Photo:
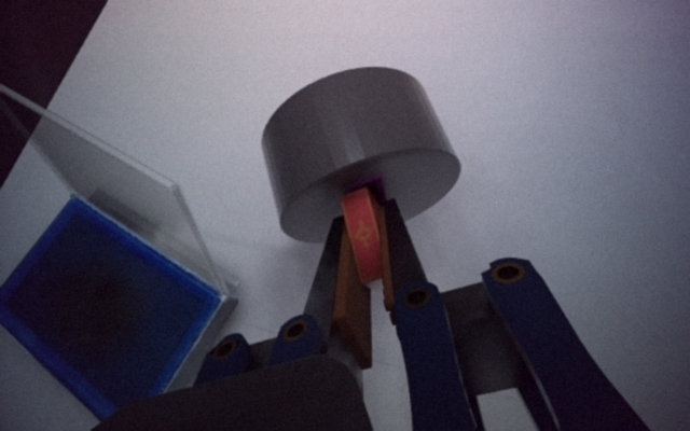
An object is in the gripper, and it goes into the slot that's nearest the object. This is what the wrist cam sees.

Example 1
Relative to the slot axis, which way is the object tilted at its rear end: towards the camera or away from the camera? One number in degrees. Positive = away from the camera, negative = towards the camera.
-1

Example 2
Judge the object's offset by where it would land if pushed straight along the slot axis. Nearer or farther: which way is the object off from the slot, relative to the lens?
Nearer

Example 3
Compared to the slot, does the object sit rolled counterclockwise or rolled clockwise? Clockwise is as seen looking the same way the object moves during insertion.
Counterclockwise

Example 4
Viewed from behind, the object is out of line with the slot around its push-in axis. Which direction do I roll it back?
Clockwise

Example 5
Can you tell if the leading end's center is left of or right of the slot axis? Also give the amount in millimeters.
2.0 mm left

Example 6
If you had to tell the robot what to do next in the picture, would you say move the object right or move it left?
I'd say move it right.

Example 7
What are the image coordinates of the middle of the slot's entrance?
[372, 205]

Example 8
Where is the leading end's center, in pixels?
[368, 211]

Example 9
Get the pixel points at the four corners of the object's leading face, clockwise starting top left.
[338, 196], [366, 186], [391, 222], [370, 229]

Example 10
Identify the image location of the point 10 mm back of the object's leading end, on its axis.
[374, 234]

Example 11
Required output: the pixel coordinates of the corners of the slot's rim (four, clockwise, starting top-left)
[349, 188], [381, 177], [389, 218], [365, 226]

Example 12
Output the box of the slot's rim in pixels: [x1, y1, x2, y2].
[349, 177, 389, 226]

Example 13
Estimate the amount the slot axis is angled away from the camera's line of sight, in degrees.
68

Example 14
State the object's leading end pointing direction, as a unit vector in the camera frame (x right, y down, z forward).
[-0.22, -0.90, 0.38]

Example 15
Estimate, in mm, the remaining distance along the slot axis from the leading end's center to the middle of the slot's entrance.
3.3 mm

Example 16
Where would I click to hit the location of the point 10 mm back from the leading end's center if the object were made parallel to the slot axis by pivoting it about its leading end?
[376, 233]

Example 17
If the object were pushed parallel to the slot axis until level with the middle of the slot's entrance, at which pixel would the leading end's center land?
[366, 203]
